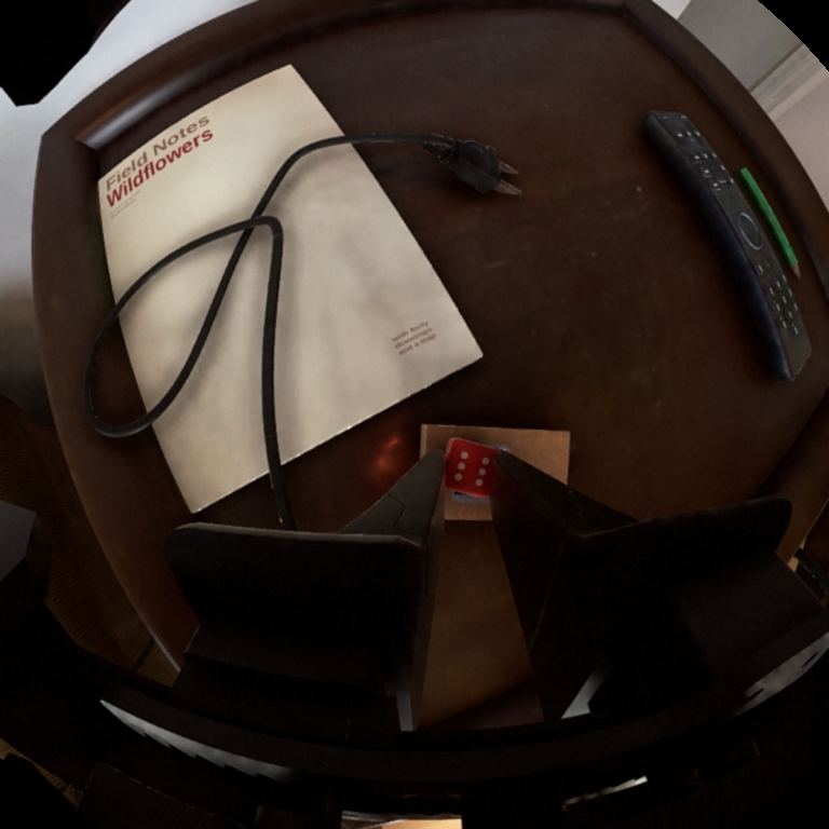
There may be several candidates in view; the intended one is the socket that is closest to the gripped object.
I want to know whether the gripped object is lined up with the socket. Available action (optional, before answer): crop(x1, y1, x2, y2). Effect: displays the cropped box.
crop(400, 410, 540, 550)
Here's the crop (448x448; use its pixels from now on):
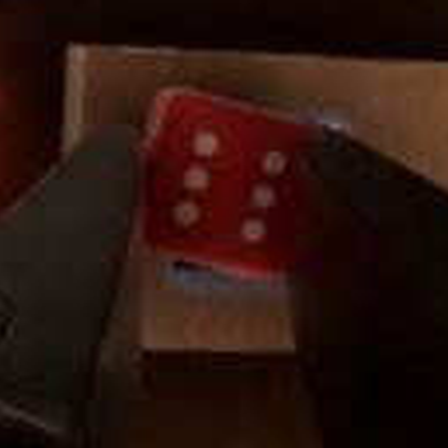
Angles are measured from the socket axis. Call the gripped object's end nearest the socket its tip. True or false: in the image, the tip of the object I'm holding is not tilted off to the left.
True
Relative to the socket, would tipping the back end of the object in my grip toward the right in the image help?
Yes
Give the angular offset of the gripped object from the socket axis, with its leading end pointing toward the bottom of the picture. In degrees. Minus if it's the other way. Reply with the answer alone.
1
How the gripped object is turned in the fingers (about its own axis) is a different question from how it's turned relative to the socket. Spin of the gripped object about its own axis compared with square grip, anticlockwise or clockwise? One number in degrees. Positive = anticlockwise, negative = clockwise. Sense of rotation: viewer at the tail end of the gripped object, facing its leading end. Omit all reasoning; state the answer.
-17
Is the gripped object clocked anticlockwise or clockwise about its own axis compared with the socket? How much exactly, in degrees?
13° clockwise
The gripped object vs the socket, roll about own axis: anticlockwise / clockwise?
Clockwise
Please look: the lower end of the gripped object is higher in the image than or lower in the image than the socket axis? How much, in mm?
3 mm higher
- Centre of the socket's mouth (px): (259, 203)
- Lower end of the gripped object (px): (206, 174)
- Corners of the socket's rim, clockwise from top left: (180, 115), (345, 121), (334, 287), (170, 285)
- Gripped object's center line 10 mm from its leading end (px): (222, 183)
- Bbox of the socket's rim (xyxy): [170, 115, 345, 287]
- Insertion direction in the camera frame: [-0.06, 0.03, 1.00]
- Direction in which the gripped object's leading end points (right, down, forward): [-0.01, 0.05, 1.00]
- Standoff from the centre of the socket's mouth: 1 mm
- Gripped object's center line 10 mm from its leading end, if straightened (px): (227, 186)
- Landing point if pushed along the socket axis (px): (203, 173)
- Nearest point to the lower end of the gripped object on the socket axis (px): (262, 205)
